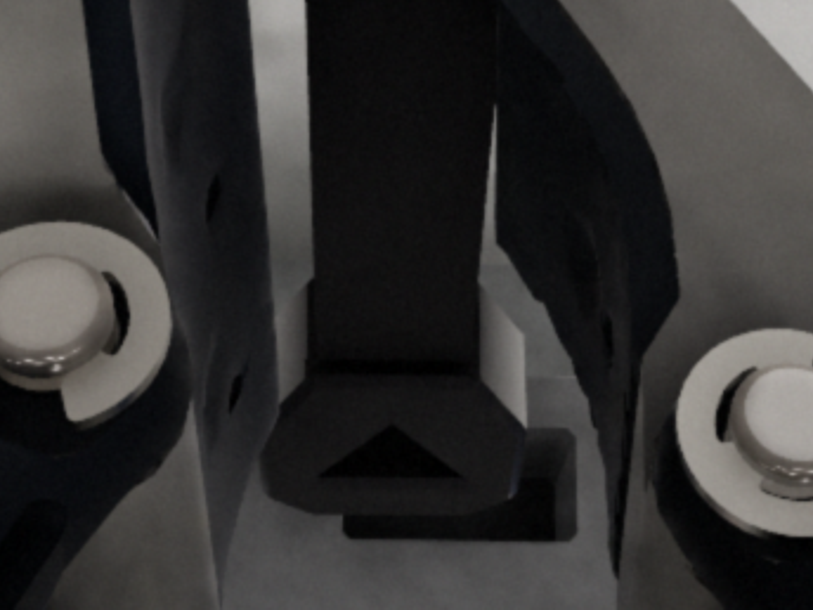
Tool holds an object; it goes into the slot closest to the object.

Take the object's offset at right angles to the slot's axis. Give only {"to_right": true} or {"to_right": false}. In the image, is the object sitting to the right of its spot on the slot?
{"to_right": false}
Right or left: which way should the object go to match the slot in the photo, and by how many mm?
Right, 7.3 mm
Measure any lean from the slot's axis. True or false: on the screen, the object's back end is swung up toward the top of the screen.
True
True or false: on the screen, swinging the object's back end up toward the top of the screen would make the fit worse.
True
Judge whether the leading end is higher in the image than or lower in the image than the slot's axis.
lower
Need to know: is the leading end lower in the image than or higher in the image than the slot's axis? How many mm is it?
2.9 mm lower
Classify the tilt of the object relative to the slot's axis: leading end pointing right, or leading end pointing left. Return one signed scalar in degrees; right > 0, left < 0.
0
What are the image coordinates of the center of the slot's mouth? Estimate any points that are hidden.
(459, 482)
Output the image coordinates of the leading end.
(389, 464)
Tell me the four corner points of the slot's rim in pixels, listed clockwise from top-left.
(343, 423), (575, 427), (577, 542), (340, 538)
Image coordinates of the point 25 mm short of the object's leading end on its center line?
(393, 336)
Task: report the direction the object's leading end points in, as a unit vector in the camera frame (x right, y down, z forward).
[-0.03, 0.60, 0.80]
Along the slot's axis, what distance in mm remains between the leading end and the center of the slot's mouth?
Unclear from nearly end-on: about 6 to 29 mm. A side view would help.
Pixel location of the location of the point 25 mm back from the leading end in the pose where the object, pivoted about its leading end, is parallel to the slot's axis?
(395, 396)
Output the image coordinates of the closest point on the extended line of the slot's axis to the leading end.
(471, 431)
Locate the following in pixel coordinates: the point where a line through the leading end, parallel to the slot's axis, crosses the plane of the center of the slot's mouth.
(384, 512)
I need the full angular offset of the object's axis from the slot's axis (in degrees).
11
